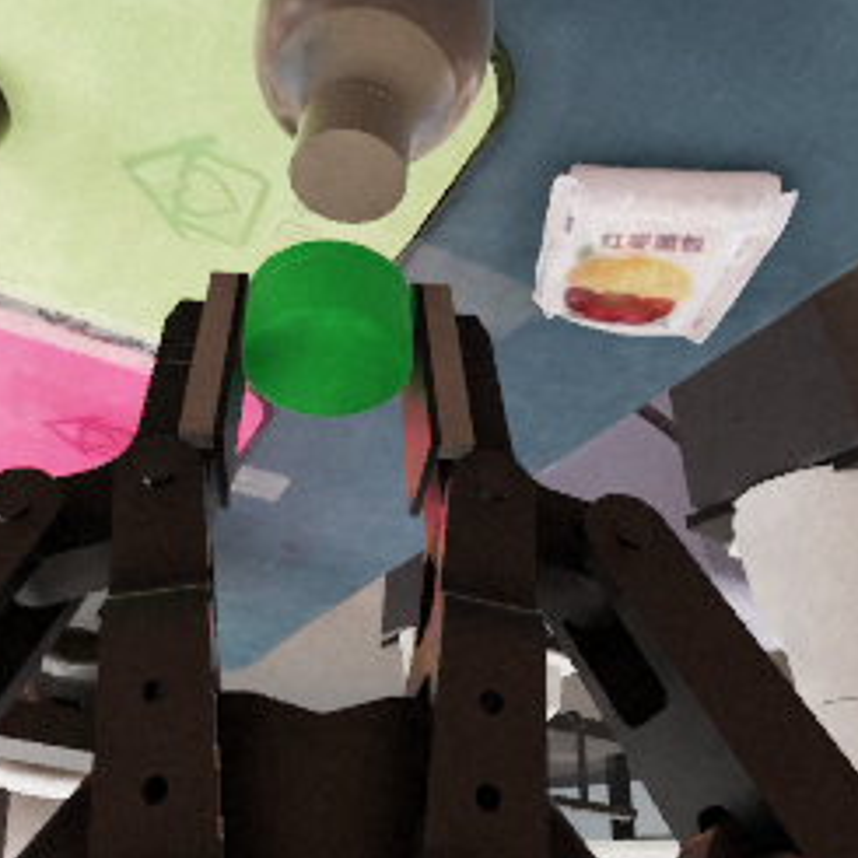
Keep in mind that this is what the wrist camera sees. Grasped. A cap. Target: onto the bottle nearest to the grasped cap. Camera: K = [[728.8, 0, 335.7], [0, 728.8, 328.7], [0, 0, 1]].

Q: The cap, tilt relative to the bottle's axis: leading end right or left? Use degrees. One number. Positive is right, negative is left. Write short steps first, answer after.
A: Leading end at (329, 298)
10 mm back along its center line: (328, 338)
If it were straight, that would be at (322, 340)
The difference has a component of 5.6 px right
At about 5.58 px/mm, that's 5.6 / 5.58 = 1.0 mm
Its back end leans asin(1.0 / 10) = 6° that way, so its leading end points left
So: -6
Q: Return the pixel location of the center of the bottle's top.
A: (347, 180)
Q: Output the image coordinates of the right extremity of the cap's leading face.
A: (409, 306)
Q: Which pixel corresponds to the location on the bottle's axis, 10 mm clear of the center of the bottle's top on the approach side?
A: (341, 211)
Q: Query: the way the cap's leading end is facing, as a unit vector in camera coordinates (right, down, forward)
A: [0.01, -0.74, 0.67]
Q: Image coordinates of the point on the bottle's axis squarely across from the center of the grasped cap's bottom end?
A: (327, 292)
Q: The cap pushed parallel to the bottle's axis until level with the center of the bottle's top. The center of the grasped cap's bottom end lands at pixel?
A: (348, 186)
